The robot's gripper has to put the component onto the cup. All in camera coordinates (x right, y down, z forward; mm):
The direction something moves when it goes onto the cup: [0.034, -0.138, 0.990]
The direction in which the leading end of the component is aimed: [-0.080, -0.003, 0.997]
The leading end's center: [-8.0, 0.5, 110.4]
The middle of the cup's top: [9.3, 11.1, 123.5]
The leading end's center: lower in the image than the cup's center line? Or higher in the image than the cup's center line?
higher
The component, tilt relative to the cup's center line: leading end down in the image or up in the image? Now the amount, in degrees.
down, 8°
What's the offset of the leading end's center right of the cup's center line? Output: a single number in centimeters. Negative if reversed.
-1.7
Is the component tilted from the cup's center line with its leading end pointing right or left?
left
